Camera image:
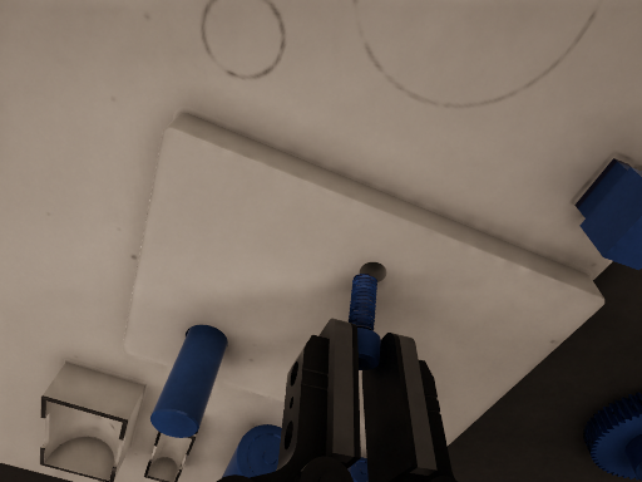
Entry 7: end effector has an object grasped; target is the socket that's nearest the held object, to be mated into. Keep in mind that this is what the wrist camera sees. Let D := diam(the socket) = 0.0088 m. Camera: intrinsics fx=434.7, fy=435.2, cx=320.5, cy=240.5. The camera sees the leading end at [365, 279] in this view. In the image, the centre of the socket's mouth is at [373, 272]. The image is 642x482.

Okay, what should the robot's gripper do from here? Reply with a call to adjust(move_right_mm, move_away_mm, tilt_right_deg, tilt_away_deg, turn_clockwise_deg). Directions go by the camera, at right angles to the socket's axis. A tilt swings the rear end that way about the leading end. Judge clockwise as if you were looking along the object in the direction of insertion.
adjust(2.6, -0.3, 5, -17, 0)
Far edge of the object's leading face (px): [365, 286]
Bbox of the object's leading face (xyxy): [353, 272, 377, 286]
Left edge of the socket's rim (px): [359, 273]
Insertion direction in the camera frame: [0.08, -0.57, 0.82]
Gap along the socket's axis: 3 mm
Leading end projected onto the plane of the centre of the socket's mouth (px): [365, 273]
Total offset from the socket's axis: 3 mm
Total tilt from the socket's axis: 18°
